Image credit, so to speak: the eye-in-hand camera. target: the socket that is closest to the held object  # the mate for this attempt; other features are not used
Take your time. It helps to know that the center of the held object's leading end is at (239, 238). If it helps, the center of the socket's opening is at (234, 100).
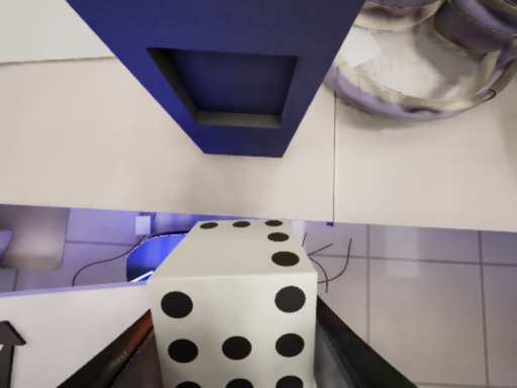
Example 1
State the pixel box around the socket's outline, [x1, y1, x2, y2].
[143, 46, 304, 128]

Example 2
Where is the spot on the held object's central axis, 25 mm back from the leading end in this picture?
(241, 283)

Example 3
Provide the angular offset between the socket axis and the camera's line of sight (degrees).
58°

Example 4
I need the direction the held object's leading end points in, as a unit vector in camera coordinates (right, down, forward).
[-0.03, -0.98, -0.19]

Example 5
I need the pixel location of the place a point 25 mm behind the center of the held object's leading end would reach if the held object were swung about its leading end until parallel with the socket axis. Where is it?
(236, 291)

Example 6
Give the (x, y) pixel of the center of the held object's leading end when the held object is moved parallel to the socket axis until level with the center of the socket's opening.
(247, 91)

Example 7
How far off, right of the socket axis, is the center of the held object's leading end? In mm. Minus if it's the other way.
7

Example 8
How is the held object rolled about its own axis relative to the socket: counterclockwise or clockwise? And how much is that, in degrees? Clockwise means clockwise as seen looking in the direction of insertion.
Clockwise, 1°

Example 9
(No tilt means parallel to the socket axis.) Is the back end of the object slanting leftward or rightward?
It slants rightward.

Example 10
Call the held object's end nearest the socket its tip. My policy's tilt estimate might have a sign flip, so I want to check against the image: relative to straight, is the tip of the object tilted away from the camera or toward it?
The tip is tilted toward the camera.

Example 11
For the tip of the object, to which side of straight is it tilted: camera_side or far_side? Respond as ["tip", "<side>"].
["tip", "camera_side"]

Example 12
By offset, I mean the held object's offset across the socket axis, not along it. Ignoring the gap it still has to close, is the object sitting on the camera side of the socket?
Yes

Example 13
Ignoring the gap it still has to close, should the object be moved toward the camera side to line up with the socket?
No

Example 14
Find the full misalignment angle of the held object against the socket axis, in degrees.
17°
